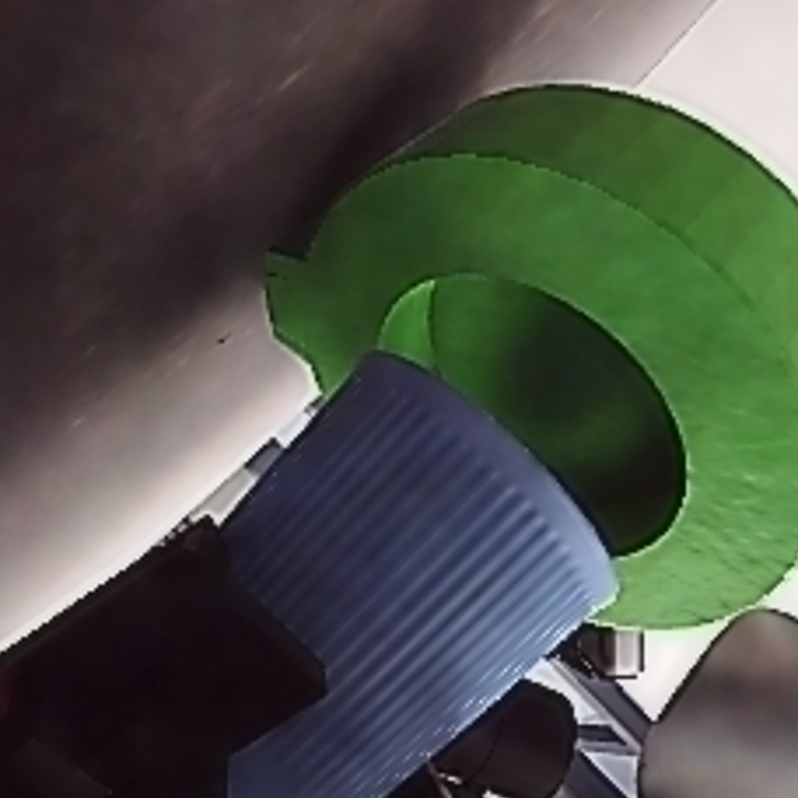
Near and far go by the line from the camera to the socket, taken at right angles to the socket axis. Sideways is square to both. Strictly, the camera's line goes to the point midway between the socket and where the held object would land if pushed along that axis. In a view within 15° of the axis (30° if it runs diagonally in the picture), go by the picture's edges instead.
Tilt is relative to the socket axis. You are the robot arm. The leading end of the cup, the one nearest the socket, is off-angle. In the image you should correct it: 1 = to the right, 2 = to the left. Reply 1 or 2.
2
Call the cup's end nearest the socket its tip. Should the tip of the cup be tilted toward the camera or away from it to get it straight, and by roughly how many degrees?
Away from the camera, 20.2°
